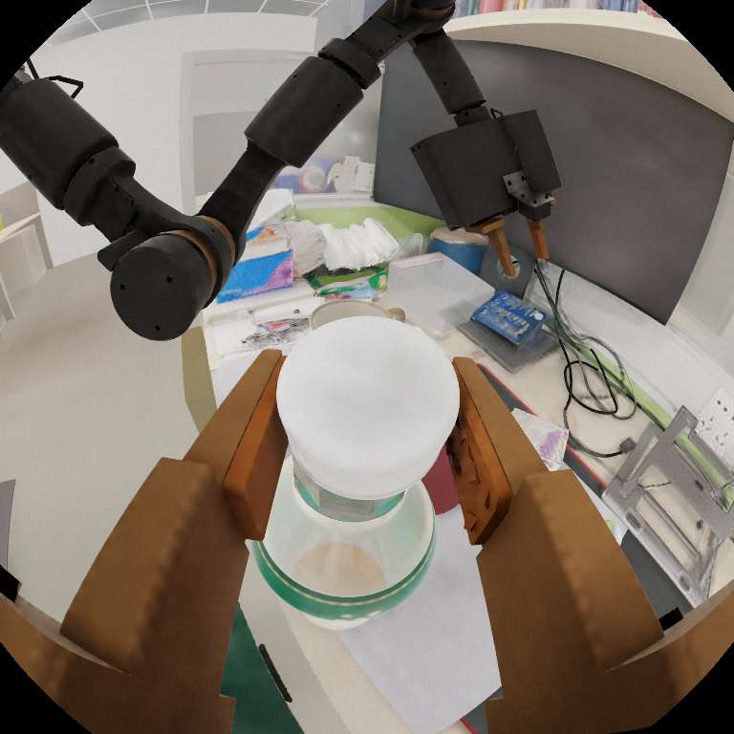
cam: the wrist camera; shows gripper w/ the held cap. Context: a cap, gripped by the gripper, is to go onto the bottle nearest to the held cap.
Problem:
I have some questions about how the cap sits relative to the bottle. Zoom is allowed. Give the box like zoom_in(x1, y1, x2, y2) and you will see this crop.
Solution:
zoom_in(240, 320, 500, 580)
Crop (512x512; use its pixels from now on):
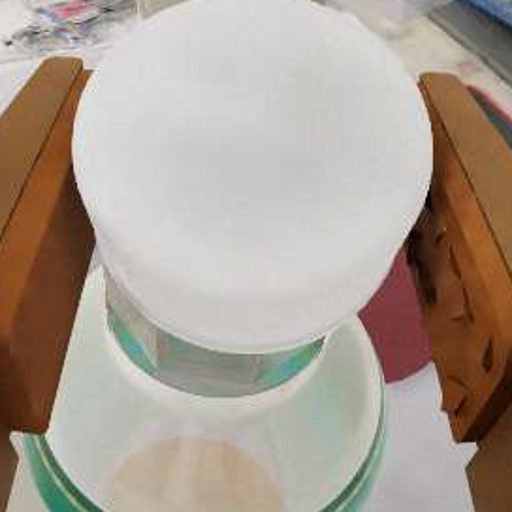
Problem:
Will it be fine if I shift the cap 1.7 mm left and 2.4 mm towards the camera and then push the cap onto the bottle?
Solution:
Not yet. Swing the cap's upper end 2 degrees right and 15 degrees away from the camera, pivoting on its leading end. Then make that move, and guide it straight on.
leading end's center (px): (248,204)
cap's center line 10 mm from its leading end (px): (252,155)
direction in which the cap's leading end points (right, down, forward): [-0.04, 0.58, 0.82]
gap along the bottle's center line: 4.4 mm
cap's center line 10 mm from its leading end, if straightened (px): (259,133)
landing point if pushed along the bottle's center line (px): (243,231)
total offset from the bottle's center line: 3.0 mm
